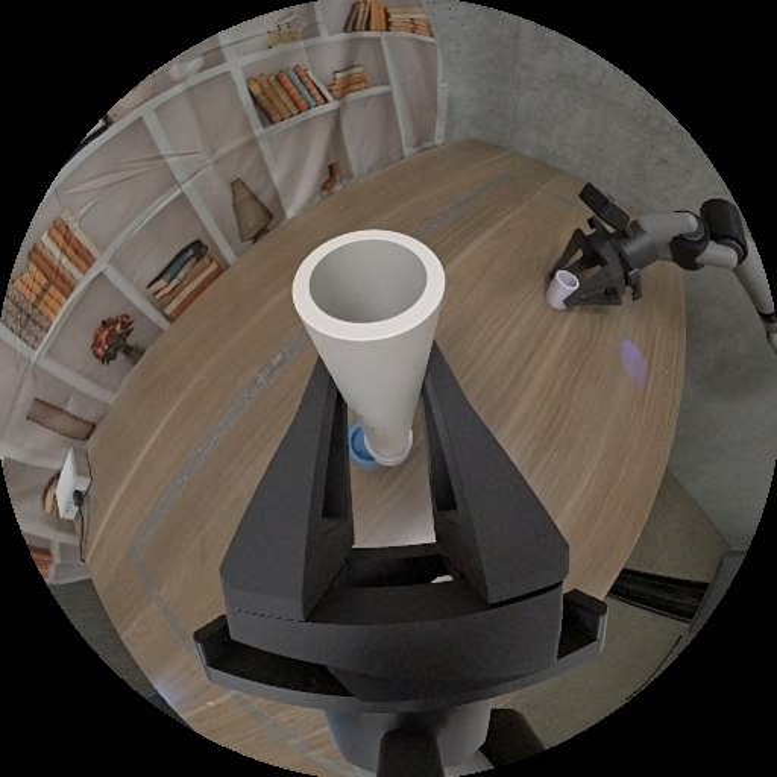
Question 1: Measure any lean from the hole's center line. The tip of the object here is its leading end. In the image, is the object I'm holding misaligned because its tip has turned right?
No
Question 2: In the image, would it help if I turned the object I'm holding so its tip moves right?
Yes
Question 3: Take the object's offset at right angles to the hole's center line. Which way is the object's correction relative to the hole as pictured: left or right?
Left
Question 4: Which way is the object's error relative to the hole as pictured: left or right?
Right
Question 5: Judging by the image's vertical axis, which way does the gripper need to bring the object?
Up
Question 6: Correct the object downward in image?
No
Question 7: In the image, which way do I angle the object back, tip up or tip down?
Tip down
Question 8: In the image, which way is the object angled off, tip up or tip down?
Tip up
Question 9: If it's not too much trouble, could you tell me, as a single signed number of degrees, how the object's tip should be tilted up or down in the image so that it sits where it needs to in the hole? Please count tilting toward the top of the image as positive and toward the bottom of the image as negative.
-2°
